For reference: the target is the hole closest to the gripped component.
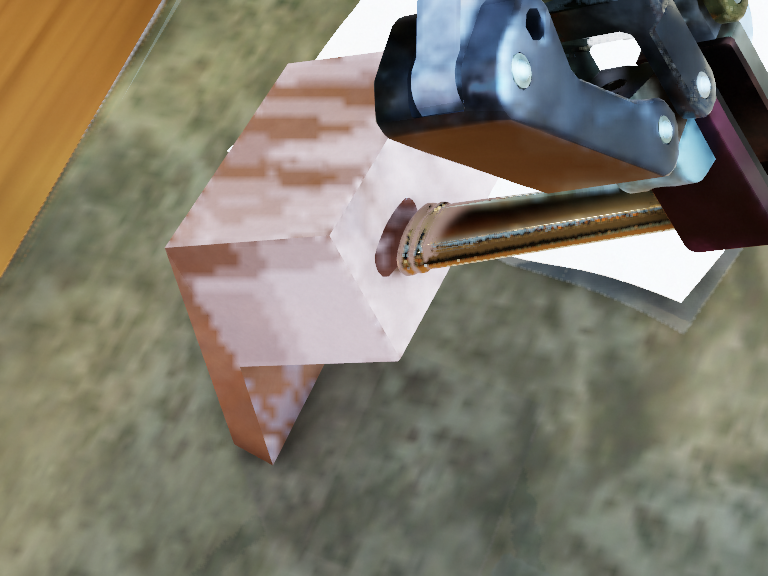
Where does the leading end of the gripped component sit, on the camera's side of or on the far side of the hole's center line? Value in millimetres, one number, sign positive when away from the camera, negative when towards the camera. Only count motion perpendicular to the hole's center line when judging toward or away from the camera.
1.4
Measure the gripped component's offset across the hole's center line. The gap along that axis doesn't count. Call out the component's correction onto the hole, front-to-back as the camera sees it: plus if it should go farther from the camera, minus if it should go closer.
-1.4 mm
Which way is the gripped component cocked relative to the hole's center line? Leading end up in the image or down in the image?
Down
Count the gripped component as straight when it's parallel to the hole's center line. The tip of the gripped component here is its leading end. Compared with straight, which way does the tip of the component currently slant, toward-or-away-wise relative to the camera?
Away from the camera
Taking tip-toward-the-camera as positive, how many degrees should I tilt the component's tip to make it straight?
2 degrees
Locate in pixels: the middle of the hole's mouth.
(396, 237)
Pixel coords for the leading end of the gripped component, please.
(410, 240)
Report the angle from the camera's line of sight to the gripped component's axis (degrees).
54°
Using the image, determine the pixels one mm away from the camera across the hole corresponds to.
2.4
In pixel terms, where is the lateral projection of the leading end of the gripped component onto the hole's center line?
(406, 236)
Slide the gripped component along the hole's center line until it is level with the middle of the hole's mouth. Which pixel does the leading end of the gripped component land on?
(400, 241)
